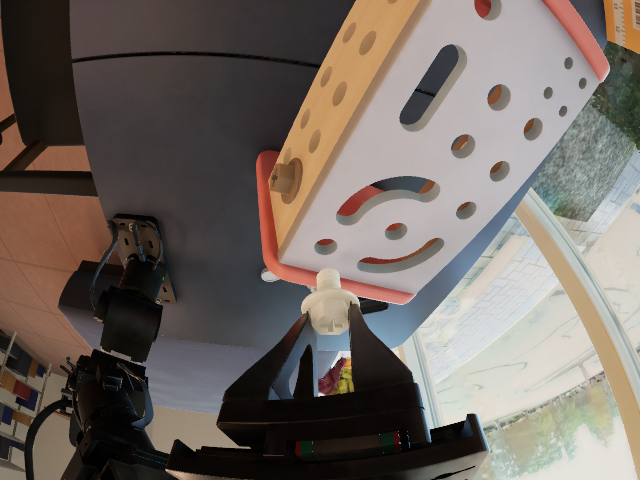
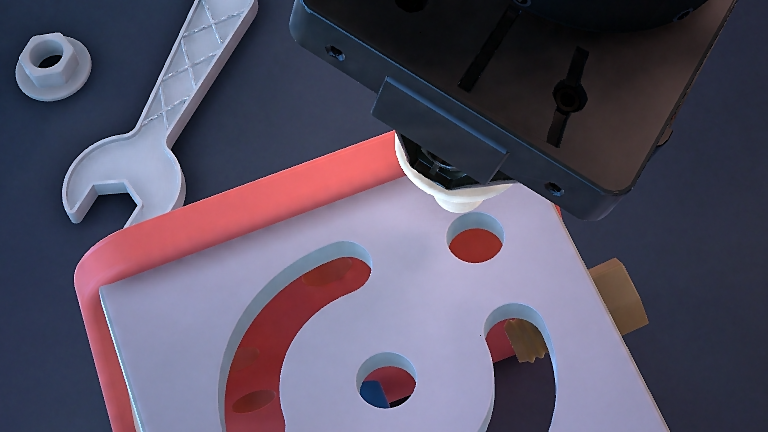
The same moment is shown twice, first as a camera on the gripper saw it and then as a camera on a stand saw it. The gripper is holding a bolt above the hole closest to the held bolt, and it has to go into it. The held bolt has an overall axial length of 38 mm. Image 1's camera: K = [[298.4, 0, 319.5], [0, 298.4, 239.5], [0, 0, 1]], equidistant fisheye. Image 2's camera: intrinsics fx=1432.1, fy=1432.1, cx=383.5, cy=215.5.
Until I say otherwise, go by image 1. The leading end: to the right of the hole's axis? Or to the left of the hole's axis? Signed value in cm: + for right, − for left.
-0.04
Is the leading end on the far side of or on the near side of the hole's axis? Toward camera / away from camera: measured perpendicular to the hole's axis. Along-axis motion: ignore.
Far side
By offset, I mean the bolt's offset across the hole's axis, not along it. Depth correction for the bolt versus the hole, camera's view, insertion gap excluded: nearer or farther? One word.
nearer
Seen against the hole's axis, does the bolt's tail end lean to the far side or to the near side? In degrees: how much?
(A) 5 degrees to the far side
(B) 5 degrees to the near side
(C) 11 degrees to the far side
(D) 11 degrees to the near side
B
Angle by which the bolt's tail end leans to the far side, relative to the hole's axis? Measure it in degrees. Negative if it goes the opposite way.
-5
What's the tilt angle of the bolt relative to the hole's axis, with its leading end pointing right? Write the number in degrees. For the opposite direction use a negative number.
+2
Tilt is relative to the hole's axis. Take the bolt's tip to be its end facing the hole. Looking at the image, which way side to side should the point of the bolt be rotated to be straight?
Left
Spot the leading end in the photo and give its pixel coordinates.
(328, 273)
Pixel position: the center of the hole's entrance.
(325, 247)
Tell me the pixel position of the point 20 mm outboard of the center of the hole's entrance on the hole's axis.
(328, 271)
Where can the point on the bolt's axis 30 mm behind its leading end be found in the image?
(331, 313)
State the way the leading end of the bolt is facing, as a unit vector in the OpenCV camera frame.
[-0.04, -0.65, 0.76]
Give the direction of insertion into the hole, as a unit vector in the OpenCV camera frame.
[-0.08, -0.71, 0.70]
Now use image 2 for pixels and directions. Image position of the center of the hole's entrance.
(475, 237)
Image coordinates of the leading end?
(458, 193)
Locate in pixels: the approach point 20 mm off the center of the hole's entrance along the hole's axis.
(472, 200)
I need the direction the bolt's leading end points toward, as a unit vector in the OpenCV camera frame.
[0.00, 0.46, 0.89]
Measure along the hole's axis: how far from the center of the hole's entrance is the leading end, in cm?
1.82 cm
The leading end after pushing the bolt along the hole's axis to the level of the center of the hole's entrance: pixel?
(461, 226)
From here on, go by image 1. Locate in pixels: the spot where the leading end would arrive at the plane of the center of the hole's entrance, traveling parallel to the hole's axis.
(325, 252)
